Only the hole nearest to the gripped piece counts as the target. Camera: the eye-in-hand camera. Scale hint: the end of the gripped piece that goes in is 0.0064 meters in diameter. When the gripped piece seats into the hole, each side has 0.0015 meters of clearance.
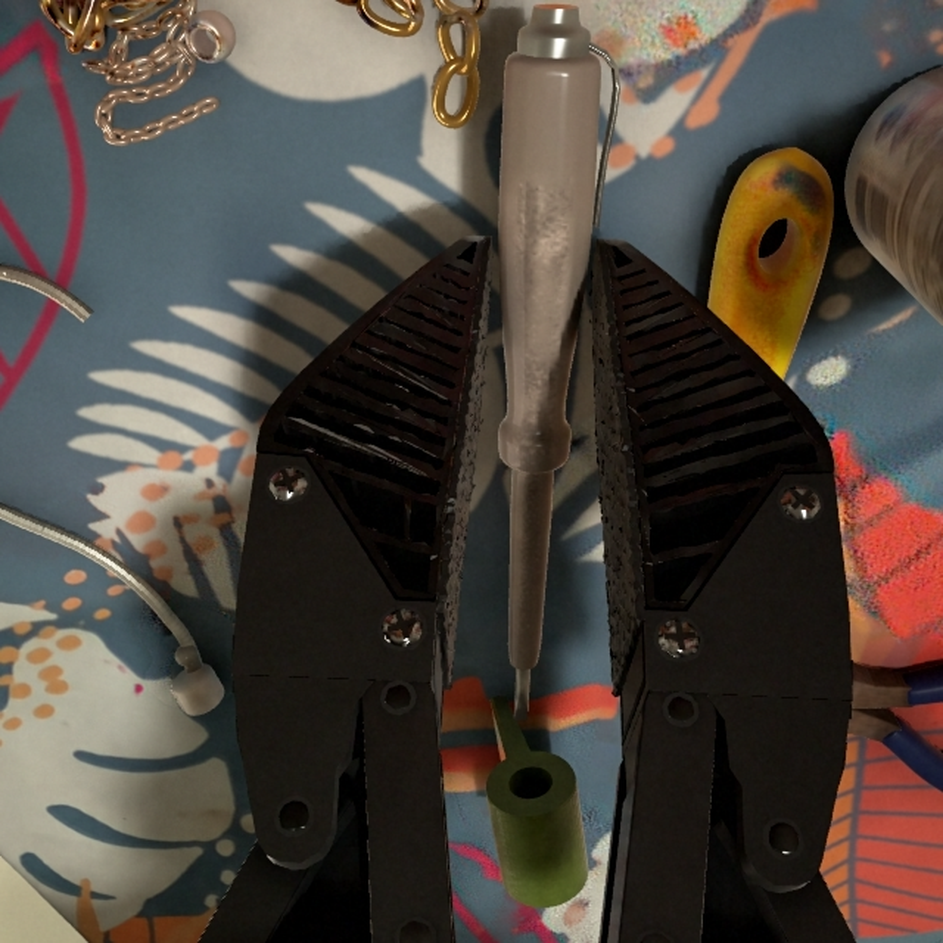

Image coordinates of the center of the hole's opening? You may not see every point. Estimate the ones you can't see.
(530, 782)
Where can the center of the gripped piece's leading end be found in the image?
(520, 719)
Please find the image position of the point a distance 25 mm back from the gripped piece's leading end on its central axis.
(525, 620)
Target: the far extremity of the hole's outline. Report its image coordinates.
(528, 767)
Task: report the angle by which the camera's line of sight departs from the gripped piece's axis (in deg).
48
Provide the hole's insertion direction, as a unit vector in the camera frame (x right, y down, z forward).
[0.15, 0.88, 0.45]
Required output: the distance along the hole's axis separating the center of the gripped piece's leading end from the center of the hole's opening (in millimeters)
19
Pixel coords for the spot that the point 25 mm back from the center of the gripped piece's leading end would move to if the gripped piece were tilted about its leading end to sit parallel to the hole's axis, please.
(504, 618)
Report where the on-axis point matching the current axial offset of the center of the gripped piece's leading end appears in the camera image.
(519, 713)
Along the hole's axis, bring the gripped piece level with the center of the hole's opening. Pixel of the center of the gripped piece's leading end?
(531, 788)
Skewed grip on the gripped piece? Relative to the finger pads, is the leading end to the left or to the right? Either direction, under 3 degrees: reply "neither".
neither
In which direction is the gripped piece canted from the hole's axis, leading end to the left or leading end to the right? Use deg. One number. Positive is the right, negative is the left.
-9
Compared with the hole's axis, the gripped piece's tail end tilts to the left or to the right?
Right
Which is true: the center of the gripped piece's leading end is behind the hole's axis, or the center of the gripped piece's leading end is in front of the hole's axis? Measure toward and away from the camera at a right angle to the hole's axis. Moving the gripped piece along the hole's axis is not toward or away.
In front
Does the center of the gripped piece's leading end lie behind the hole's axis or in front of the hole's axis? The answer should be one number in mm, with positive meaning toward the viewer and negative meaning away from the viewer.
2
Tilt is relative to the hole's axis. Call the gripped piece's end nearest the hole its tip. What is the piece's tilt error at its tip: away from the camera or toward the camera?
The tip is off by 3° away from the camera.
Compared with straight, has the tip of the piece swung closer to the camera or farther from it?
farther
